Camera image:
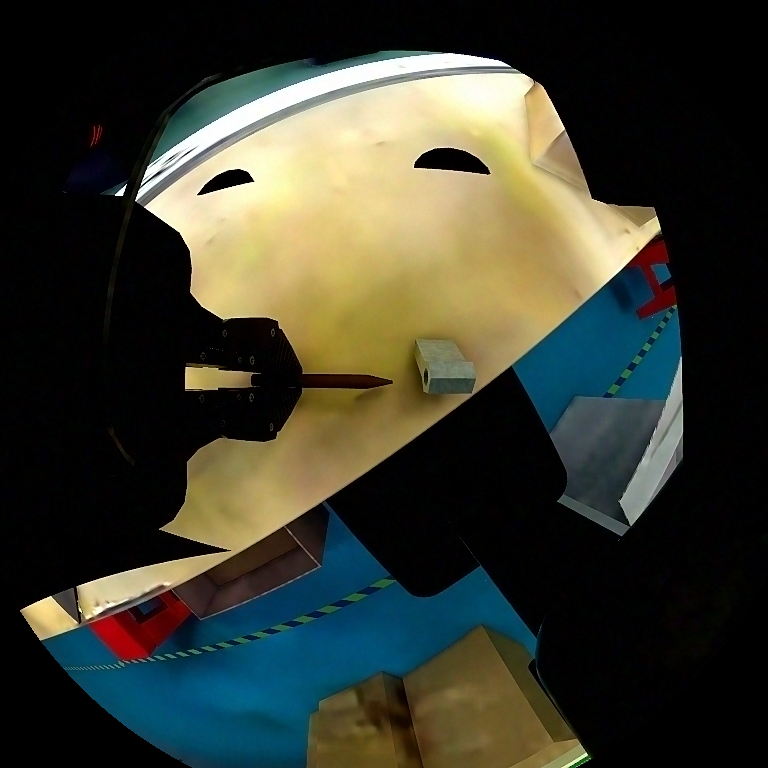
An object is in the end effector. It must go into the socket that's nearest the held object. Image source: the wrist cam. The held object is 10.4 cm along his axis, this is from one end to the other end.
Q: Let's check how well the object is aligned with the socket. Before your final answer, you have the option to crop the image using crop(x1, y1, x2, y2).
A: crop(320, 300, 450, 430)
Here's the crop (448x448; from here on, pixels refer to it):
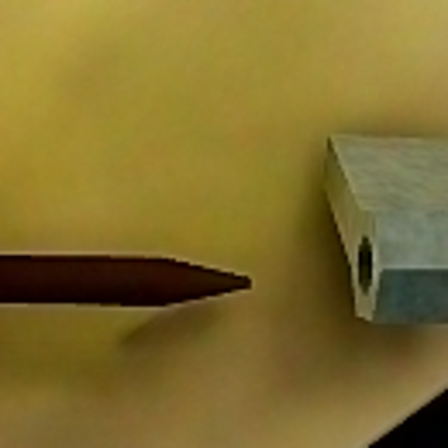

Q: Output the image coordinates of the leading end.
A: (250, 283)

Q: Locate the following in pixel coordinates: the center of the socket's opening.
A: (365, 265)

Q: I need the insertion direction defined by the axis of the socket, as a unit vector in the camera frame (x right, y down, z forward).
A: [0.99, 0.00, 0.11]

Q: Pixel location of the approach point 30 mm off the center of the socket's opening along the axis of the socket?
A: (215, 264)

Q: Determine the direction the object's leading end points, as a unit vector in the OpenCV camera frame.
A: [1.00, 0.02, -0.06]

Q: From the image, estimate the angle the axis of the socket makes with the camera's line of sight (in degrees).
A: 76 deg

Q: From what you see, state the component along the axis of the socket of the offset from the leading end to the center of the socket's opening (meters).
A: 0.023 m

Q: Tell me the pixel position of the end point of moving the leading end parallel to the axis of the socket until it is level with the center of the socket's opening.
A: (366, 283)

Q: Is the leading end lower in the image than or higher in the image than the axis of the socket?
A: Lower

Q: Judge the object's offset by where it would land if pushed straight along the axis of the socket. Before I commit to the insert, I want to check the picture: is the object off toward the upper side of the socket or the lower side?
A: It's off toward the lower side in the picture.

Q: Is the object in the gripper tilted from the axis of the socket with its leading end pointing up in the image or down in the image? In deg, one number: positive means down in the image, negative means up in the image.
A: +1

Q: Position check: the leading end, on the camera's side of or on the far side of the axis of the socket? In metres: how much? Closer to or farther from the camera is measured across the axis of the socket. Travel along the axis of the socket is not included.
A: Can't tell exactly from this view: probably between 0.009 m to the camera's side and 0.003 m to the far side. A closer look or another angle would help.

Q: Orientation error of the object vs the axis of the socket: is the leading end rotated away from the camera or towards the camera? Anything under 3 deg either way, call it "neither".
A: Towards

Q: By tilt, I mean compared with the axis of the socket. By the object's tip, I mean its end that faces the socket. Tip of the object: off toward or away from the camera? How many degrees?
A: Toward, 10°
